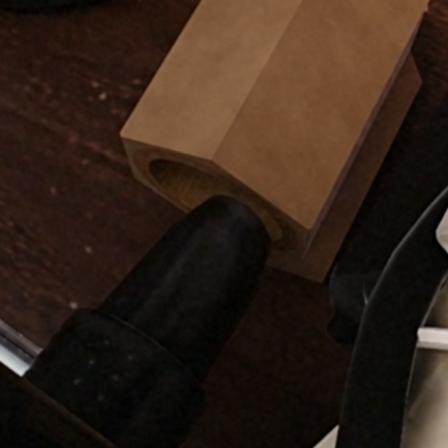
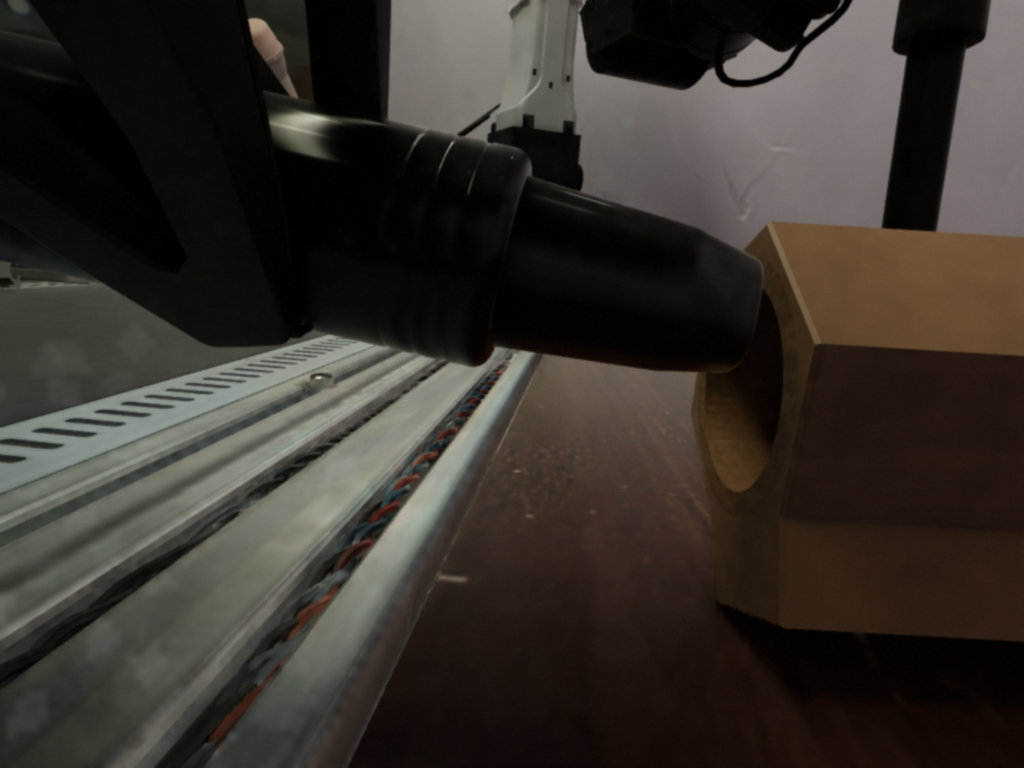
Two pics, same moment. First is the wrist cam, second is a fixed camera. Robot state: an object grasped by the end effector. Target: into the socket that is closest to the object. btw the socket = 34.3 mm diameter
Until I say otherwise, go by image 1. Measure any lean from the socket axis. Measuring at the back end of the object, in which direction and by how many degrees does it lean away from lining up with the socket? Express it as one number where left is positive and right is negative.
+7.0°

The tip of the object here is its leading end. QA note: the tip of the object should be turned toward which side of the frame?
Left

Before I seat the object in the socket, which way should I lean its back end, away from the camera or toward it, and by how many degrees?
Away from the camera, by 7.5 degrees.

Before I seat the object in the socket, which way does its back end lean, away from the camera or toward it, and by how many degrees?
Toward the camera, by 7.5 degrees.

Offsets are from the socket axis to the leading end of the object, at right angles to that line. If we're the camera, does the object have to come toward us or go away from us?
away from us

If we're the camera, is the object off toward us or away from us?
toward us

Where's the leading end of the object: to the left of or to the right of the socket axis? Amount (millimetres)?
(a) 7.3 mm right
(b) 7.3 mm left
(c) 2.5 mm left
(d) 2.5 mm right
a

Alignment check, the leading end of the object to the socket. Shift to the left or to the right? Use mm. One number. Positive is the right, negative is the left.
-7.3
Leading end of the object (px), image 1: [243, 219]
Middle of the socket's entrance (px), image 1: [214, 201]
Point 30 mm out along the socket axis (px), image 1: [149, 318]
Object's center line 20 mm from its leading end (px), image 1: [188, 294]
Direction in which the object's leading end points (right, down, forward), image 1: [0.53, -0.74, 0.42]
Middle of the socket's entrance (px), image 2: [737, 386]
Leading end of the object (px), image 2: [744, 317]
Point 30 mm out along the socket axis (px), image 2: [557, 376]
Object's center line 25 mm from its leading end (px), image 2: [575, 279]
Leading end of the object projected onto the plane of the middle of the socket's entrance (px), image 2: [775, 319]
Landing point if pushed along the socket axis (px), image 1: [253, 201]
